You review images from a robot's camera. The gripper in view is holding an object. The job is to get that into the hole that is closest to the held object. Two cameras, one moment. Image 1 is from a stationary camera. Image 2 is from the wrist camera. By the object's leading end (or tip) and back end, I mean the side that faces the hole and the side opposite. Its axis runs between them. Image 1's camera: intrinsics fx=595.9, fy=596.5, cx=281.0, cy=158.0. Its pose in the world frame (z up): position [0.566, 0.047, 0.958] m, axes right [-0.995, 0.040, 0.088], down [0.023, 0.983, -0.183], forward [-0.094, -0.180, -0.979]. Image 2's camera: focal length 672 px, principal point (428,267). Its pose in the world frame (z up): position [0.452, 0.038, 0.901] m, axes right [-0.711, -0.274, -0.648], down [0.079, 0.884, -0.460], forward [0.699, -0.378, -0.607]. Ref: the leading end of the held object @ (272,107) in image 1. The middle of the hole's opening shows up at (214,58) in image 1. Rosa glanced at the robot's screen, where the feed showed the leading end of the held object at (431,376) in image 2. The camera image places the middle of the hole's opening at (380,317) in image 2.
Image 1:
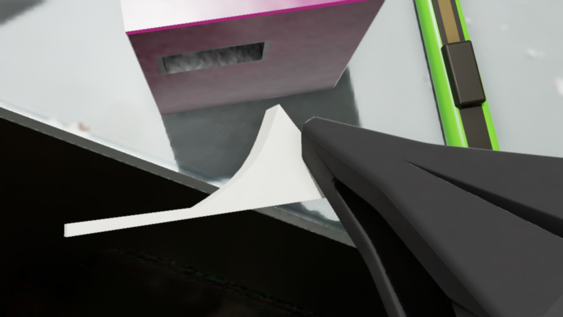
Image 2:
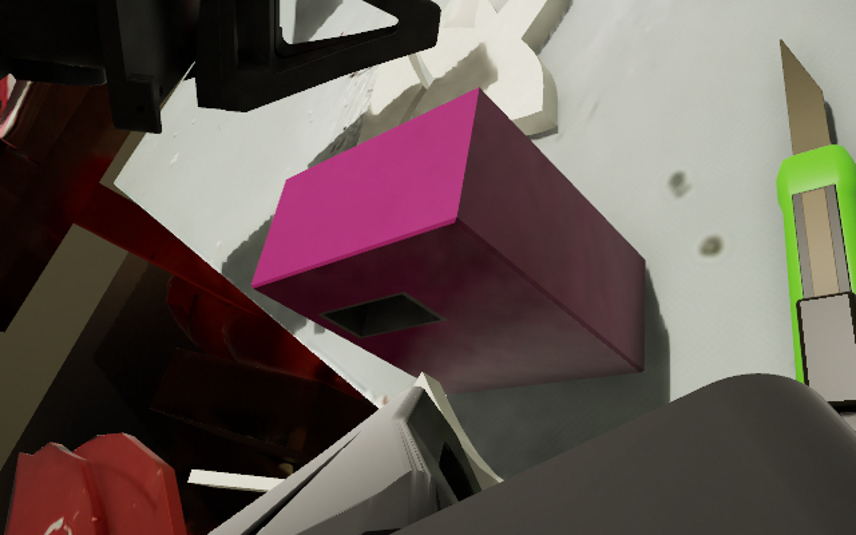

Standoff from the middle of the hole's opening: 13.7 mm
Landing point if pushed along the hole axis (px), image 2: (441,318)
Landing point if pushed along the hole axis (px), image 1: (263,58)

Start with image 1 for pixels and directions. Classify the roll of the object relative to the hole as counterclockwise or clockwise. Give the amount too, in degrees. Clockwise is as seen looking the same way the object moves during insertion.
17 degrees clockwise
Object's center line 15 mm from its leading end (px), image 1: (280,162)
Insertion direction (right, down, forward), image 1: [-0.19, -0.97, 0.16]

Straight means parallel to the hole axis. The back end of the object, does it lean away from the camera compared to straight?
Yes

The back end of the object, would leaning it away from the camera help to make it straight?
No
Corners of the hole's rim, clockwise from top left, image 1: (161,57), (264,41), (261,59), (166,74)

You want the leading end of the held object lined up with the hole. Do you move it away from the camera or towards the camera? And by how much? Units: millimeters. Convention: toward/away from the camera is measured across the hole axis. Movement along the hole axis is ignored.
7.2 mm towards

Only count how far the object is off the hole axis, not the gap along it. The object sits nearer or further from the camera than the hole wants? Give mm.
Further, 7.2 mm.

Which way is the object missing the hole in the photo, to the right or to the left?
It's missing it to the right.

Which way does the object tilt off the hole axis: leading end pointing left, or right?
Right
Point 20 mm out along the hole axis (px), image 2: (361,400)
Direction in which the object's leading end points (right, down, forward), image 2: [0.12, -0.92, 0.38]
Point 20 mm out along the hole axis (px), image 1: (227,132)

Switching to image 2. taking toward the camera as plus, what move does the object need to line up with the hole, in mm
-5.6 mm

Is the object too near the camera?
Yes
